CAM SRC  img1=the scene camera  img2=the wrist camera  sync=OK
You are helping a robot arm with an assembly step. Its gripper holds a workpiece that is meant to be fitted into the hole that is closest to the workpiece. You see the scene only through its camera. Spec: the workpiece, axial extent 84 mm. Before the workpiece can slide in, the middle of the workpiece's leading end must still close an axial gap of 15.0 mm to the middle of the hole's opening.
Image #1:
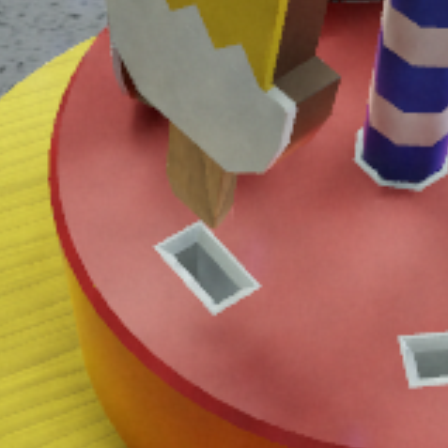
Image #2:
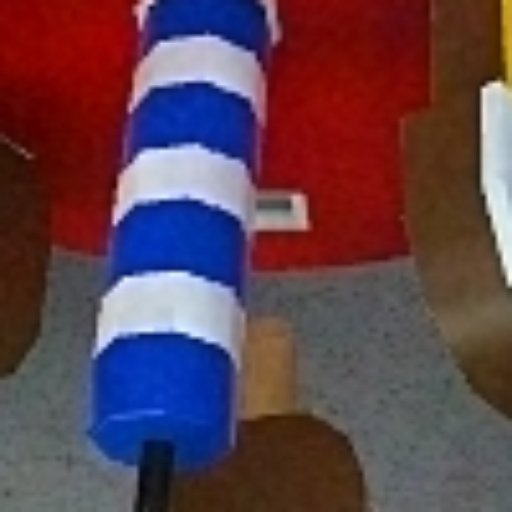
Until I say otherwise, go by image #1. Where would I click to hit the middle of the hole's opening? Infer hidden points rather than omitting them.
[206, 266]
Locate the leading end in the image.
[196, 209]
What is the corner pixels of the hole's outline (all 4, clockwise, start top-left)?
[164, 248], [198, 228], [250, 285], [215, 306]
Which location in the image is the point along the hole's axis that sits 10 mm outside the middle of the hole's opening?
[206, 219]
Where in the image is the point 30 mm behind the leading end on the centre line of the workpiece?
[221, 13]
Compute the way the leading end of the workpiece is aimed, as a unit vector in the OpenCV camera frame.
[-0.17, 0.44, 0.88]
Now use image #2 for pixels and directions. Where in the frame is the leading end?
[256, 321]
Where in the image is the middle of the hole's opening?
[250, 211]
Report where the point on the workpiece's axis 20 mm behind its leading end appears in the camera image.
[256, 462]
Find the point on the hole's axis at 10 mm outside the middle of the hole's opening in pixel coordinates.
[245, 277]
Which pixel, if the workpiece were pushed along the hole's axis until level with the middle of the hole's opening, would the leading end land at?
[263, 222]
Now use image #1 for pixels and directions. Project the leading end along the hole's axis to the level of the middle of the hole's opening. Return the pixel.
[197, 281]
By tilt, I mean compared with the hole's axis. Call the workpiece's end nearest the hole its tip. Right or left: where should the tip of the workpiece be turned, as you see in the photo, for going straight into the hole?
right
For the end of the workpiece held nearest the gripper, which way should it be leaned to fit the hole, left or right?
left
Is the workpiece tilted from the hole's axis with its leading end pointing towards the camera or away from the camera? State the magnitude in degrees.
away, 1°
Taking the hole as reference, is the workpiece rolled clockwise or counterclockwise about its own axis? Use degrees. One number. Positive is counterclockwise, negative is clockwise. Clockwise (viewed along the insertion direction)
+7
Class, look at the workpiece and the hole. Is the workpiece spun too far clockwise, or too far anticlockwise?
anticlockwise
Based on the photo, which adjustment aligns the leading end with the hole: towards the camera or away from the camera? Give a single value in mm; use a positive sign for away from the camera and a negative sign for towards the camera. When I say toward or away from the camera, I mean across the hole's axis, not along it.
+2.5
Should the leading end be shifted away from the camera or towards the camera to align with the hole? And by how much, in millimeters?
away, 2.5 mm
